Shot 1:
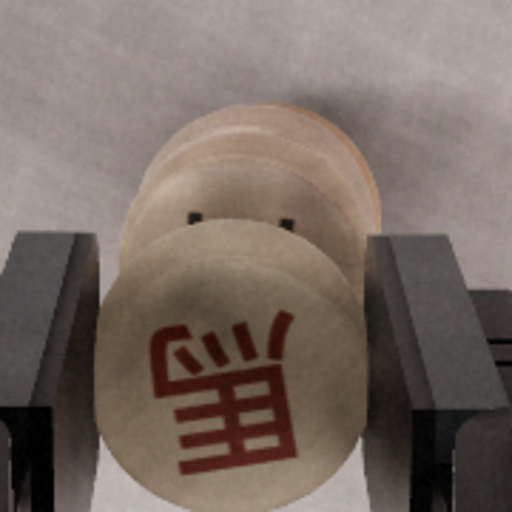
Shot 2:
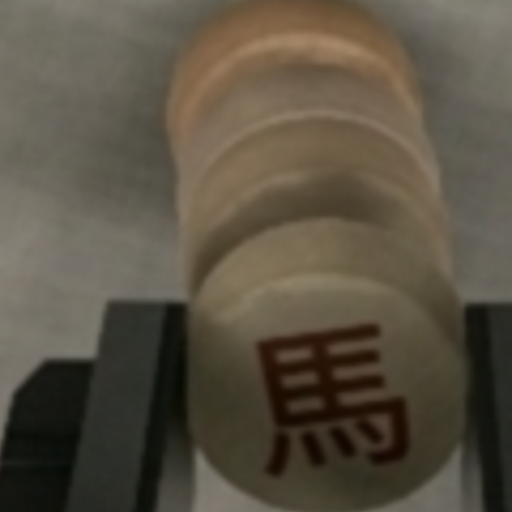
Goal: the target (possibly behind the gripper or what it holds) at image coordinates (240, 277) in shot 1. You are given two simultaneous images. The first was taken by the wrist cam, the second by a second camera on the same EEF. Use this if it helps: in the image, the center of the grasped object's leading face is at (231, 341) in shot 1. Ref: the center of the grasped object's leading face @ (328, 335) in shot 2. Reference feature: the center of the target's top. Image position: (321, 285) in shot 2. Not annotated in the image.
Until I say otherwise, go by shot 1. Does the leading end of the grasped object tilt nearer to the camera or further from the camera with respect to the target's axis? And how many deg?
nearer, 2 degrees

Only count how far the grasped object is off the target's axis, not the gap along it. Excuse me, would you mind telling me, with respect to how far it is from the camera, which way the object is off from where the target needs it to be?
Too far from the camera

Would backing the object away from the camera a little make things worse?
Yes

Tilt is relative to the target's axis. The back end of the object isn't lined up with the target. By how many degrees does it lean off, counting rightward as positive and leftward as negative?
+7°
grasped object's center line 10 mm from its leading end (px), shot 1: (231, 389)
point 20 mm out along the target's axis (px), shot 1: (217, 352)
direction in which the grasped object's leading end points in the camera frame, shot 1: [0.00, -0.24, 0.97]
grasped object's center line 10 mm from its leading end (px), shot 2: (326, 399)
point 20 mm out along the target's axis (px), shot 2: (341, 419)
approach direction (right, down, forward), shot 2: [-0.08, -0.52, 0.85]
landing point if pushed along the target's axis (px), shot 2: (317, 264)
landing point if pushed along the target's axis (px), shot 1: (243, 300)

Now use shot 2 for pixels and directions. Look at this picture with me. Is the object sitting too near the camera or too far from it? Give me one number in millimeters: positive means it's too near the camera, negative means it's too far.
+2 mm
